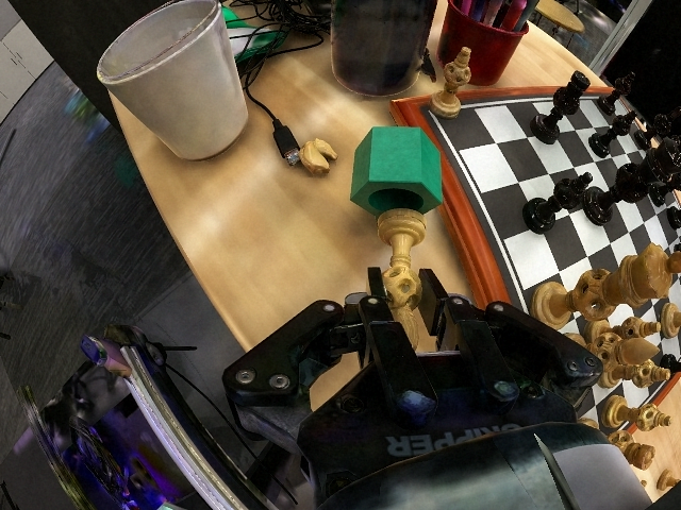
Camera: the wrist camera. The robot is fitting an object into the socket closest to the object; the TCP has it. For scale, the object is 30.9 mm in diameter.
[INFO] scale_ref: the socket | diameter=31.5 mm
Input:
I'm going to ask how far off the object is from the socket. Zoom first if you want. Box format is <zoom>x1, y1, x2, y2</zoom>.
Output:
<zoom>300, 130, 510, 340</zoom>
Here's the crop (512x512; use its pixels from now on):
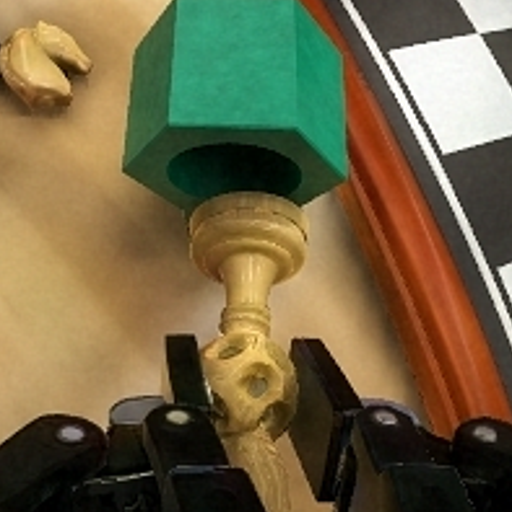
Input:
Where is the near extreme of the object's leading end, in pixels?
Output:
x=250, y=191
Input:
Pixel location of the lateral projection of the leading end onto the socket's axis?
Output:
x=233, y=190
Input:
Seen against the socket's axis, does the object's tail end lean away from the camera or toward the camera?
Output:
Toward
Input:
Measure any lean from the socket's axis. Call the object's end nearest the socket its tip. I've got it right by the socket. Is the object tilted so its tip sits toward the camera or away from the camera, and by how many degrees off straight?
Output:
Tip away from the camera, 12°
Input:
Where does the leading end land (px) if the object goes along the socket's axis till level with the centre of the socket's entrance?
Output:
x=249, y=214
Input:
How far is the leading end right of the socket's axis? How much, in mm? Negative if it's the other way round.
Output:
4.1
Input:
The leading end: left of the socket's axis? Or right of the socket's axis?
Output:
Right
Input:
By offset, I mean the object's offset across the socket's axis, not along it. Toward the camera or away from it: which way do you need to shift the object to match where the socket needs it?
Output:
Toward
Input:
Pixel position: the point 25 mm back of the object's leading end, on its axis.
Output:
x=246, y=314
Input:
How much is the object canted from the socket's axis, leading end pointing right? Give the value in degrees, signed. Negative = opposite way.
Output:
-1
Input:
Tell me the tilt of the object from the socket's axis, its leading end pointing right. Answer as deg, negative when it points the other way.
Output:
-1
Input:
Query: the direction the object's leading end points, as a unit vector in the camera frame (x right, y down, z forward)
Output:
[0.12, -0.88, 0.46]
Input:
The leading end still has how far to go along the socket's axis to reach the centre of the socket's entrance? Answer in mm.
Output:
3.7 mm
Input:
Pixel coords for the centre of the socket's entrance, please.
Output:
x=234, y=176
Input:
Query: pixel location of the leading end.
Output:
x=249, y=227
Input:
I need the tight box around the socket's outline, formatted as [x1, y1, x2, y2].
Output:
[166, 143, 302, 204]
